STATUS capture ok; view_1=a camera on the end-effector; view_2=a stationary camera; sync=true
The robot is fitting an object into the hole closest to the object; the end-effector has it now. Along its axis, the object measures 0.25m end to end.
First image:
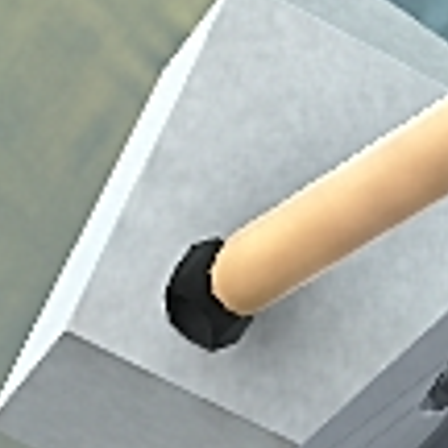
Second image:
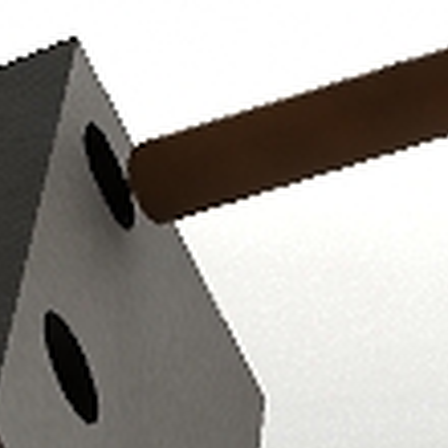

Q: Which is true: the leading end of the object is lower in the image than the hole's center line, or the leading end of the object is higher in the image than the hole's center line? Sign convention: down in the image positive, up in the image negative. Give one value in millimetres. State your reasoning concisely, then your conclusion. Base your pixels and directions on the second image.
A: Leading end at [141, 186], hole at [109, 176]
Gap along the axis ≈ 2.5 mm
Pushed straight in, it lands at [114, 196]
Its miss has a component of 20.3 px down in the image
Scale that way ≈ 11.75 px/mm
Offset = 20.3 / 11.75 = 1.7 mm
Final answer: 1.7
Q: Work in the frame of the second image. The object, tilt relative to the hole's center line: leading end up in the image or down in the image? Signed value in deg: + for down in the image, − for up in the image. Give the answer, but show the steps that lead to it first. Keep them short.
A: Leading end at [141, 186]
20 mm back along its center line: [351, 121]
If it were straight, that would be at [355, 102]
The difference has a component of 16.0 px down in the image
At about 11.94 px/mm, that's 16.0 / 11.94 = 1.3 mm
Its rear end leans asin(1.3 / 20) = 4° that way, so its leading end points up in the image
Final answer: -4
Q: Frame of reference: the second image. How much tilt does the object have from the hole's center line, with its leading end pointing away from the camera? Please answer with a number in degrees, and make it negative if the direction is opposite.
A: 9
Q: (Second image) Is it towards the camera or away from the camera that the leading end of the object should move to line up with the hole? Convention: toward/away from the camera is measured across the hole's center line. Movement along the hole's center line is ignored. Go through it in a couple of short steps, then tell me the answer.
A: The second image: leading end at [141, 186], hole at [109, 176]
The first image: leading end at [240, 276], hole at [214, 293]
Let g be the gap along the axis, d the offset away from the second image's camera, and s the offset downward in the second image
s ≈ 1.7 mm
In the second image it looks 2.3 mm out along the axis: 0.97 g + 0.25 d = 2.3
In the first image it looks 0.8 mm across the axis (right is positive): -1.0 d - 0.01 s = 0.8
Solving: g = 2.6 mm, d = -0.8 mm
Final answer: Away
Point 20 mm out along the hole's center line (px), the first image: [288, 213]
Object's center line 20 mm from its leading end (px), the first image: [345, 210]
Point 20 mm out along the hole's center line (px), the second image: [322, 93]
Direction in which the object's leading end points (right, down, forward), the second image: [-0.92, 0.25, 0.32]
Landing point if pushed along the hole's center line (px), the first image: [231, 285]
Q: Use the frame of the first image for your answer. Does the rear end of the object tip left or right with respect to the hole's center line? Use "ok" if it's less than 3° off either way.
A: Right
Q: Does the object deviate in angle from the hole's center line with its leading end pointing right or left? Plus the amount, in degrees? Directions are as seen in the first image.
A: 10° left
